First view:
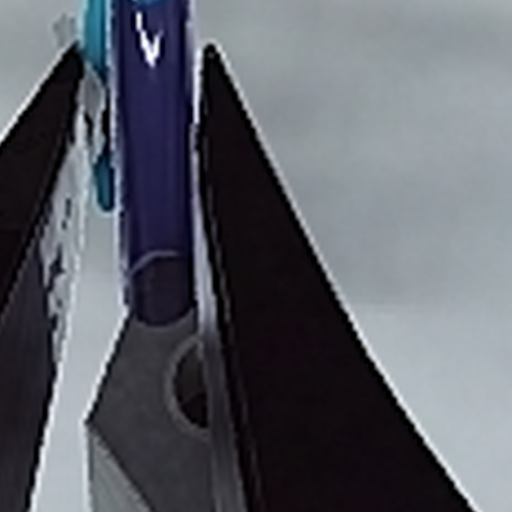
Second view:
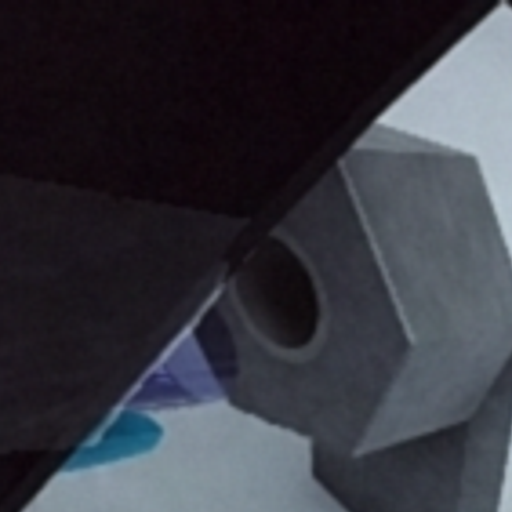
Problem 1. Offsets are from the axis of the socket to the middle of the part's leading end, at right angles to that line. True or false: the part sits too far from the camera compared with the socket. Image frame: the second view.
False

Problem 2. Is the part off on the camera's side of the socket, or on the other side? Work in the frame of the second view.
the camera's side

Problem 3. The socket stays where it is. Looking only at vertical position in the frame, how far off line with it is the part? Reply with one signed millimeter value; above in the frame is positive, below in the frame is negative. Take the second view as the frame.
-4.0 mm

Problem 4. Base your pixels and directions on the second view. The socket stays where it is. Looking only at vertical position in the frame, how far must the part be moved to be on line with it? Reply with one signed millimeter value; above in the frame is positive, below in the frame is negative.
+4.0 mm
